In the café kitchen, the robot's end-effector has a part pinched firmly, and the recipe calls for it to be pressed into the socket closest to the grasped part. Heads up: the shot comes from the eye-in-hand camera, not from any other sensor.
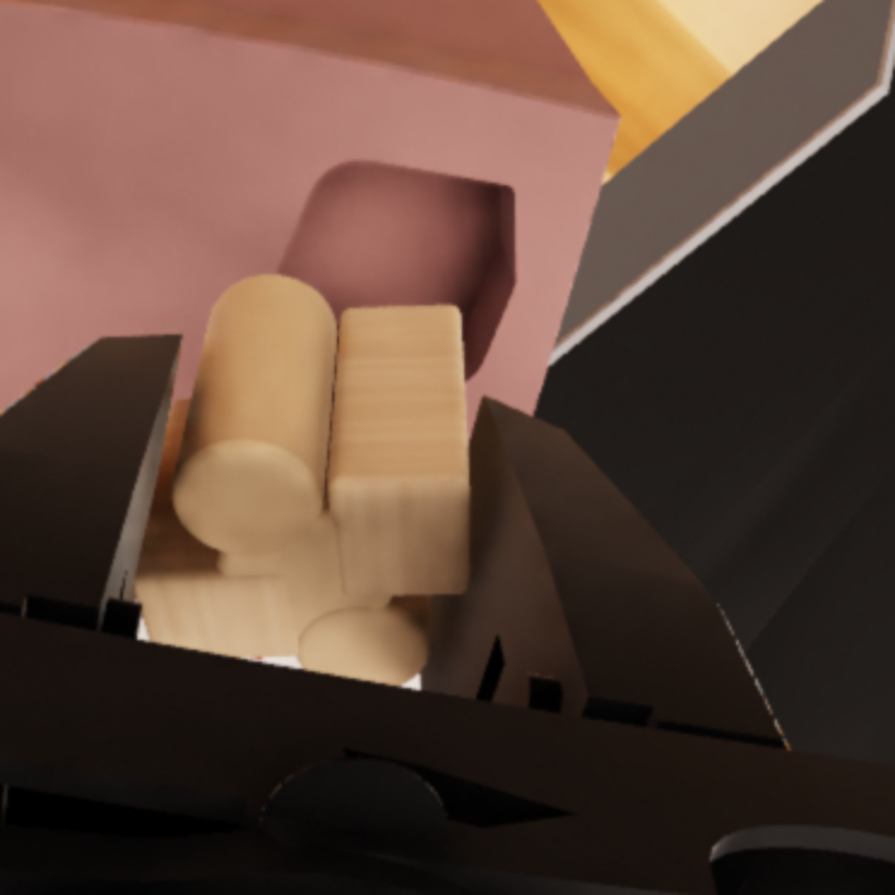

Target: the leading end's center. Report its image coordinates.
(318, 395)
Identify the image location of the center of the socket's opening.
(395, 276)
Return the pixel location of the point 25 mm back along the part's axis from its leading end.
(301, 570)
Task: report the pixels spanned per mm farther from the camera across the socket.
7.6
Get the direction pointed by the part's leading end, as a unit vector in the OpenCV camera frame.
[0.06, -0.67, 0.74]
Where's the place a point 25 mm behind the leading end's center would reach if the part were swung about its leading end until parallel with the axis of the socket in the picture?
(316, 529)
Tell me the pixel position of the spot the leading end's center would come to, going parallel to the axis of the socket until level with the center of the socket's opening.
(320, 274)
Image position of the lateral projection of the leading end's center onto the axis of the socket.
(411, 398)
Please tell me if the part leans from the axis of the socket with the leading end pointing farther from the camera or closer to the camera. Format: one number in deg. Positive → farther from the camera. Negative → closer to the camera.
-9.8
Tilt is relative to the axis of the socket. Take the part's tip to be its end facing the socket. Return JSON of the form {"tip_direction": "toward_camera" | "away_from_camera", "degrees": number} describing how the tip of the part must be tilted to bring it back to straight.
{"tip_direction": "away_from_camera", "degrees": 9.8}
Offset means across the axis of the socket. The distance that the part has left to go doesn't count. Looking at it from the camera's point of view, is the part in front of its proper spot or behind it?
front
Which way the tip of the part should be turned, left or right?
It should be turned to the left.
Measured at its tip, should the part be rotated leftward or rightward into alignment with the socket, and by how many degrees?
Leftward, 3.6°
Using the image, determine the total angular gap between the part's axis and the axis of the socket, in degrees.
10.4 degrees
